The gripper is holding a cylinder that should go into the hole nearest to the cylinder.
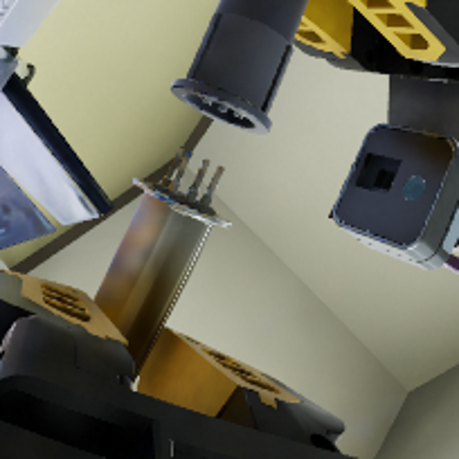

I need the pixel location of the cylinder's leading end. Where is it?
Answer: (203, 157)
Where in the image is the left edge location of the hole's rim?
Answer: (184, 95)
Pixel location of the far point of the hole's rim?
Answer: (216, 117)
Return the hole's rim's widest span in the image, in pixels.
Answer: 77 px
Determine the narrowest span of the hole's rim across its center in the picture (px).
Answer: 14 px
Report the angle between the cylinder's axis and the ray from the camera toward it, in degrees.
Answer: 89.0°
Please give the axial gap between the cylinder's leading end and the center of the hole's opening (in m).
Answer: 0.0138 m
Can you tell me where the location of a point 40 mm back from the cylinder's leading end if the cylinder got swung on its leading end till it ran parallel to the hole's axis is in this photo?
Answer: (138, 293)
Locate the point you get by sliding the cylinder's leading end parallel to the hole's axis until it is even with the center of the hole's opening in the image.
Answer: (224, 110)
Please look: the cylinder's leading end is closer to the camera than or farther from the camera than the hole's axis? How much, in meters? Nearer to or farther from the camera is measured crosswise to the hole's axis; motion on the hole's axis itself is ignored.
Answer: Unclear from this view: probably between 0.0120 m closer and 0.0030 m farther. A closer look or another angle would help.
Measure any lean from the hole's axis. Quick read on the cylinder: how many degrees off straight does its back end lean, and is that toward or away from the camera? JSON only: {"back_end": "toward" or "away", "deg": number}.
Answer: {"back_end": "away", "deg": 4.8}
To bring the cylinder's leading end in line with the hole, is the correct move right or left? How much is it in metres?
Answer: left, 0.0010 m
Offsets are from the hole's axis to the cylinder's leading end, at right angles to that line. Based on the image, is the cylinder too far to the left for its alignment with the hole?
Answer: No
